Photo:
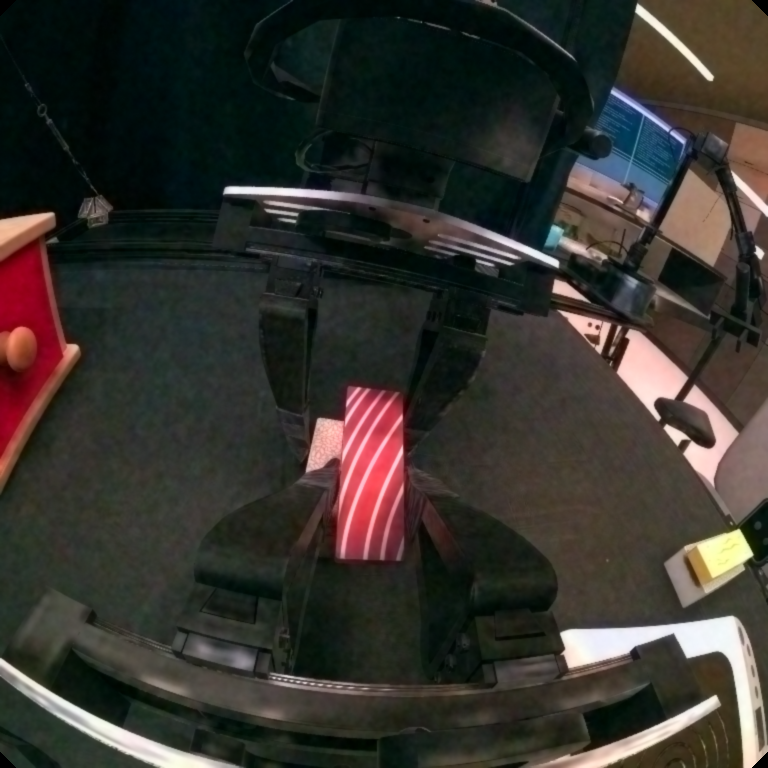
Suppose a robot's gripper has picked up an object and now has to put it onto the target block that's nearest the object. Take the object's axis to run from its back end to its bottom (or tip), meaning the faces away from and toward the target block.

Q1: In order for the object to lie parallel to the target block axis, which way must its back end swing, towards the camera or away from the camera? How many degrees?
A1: 14° away

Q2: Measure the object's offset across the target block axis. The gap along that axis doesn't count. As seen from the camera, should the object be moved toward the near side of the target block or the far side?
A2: far

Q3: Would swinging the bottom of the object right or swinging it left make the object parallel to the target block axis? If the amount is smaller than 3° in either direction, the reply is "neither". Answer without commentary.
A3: neither
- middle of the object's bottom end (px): (370, 475)
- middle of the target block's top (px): (345, 469)
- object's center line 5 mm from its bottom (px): (371, 469)
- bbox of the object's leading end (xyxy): [334, 398, 400, 566]
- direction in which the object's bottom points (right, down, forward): [-0.16, 0.62, 0.77]
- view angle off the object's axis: 25°
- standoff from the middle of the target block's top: 13.2 mm
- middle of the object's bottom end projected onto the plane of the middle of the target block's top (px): (364, 492)
